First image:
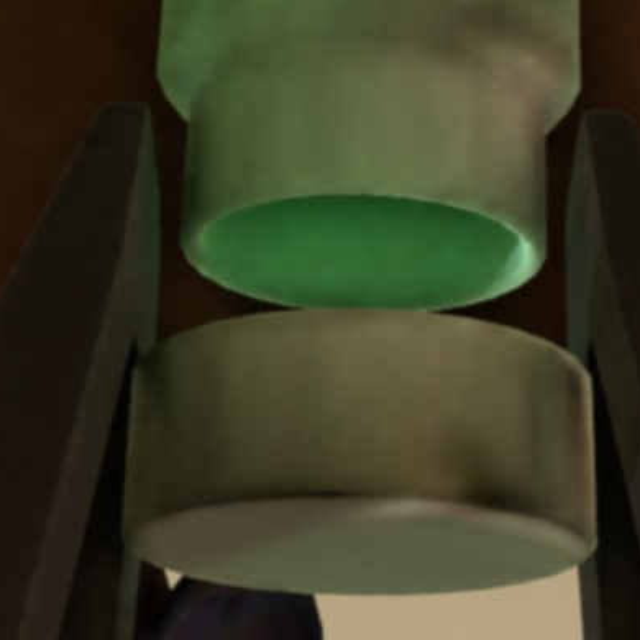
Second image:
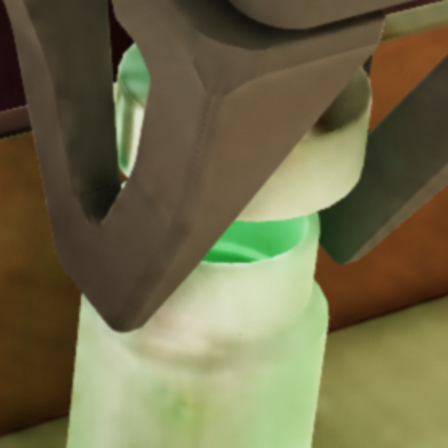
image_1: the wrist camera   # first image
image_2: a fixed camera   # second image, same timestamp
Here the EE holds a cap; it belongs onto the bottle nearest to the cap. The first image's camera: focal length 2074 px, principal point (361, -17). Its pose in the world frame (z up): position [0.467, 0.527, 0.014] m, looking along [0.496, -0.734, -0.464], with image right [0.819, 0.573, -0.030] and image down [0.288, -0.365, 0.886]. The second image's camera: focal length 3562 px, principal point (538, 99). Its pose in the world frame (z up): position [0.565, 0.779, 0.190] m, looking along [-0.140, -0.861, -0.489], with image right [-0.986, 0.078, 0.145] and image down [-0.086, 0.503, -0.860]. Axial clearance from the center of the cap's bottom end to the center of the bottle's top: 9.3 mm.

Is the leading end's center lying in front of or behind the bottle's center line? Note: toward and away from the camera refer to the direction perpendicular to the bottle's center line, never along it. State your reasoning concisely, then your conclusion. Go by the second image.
The second image: leading end at (237, 156), bottle at (216, 211)
The first image: leading end at (361, 378), bottle at (362, 257)
Let g be the gap along the axis, d the offset away from the second image's camera, and s the offset to the right in the second image
s ≈ 1.7 mm
In the second image it looks 6.7 mm out along the axis: 0.85 g + 0.53 d = 6.7
In the first image it looks 0.2 mm across the axis (right is positive): -0.62 d - 0.79 s = 0.2
Solving: g = 9.4 mm, d = -2.5 mm
So: In front
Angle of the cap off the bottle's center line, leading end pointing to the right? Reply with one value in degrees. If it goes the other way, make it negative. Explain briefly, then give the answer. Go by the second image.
Leading end at (237, 156)
10 mm back along its center line: (245, 83)
If it were straight, that would be at (246, 83)
The difference has a component of 1.1 px to the left
At about 8.65 px/mm, that's 1.1 / 8.65 = 0.1 mm
Its rear end leans asin(0.1 / 10) = 1° that way, so its leading end points to the right
So: 1
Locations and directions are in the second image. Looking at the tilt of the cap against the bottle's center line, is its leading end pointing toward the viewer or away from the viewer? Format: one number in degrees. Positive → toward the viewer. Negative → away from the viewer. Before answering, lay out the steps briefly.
Leading end at (237, 156)
10 mm back along its center line: (245, 83)
If it were straight, that would be at (246, 83)
The difference has a component of 0.2 px toward the viewer
At about 4.25 px/mm, that's 0.2 / 4.25 = 0.0 mm
Its rear end leans asin(0.0 / 10) = 0° that way
So: 0
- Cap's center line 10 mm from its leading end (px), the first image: (358, 535)
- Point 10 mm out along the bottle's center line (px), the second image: (225, 139)
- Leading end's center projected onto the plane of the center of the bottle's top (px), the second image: (229, 223)
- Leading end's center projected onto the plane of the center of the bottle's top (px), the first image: (366, 242)
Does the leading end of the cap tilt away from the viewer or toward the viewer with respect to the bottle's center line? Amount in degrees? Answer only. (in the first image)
0 deg
